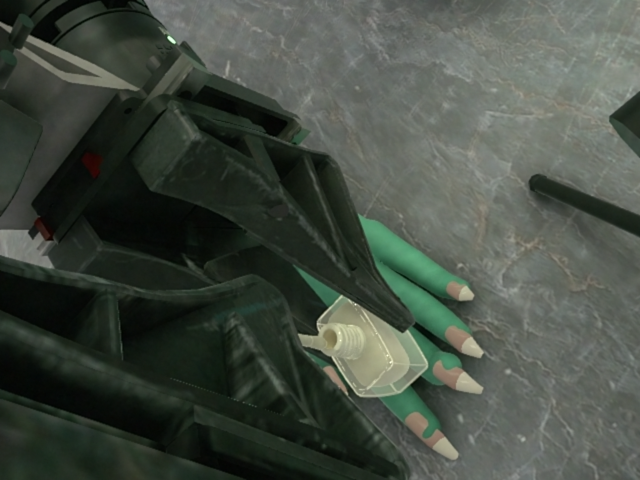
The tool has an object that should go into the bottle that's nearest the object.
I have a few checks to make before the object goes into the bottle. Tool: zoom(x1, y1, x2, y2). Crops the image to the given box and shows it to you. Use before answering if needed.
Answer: zoom(270, 300, 370, 400)
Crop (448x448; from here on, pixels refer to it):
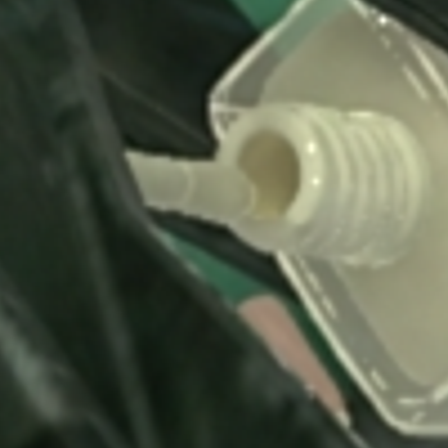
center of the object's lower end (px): [247, 196]
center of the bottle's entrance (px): [265, 174]
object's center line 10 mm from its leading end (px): [171, 184]
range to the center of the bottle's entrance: 20.8 cm
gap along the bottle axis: 1.4 mm
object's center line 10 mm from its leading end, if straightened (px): [169, 182]
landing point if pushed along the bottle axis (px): [257, 198]
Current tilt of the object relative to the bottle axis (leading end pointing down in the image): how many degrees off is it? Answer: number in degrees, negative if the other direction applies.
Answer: -1
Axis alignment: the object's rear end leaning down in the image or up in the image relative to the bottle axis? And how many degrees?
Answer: down, 1°
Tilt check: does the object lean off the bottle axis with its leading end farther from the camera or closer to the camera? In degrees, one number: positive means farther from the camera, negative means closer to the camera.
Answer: +1
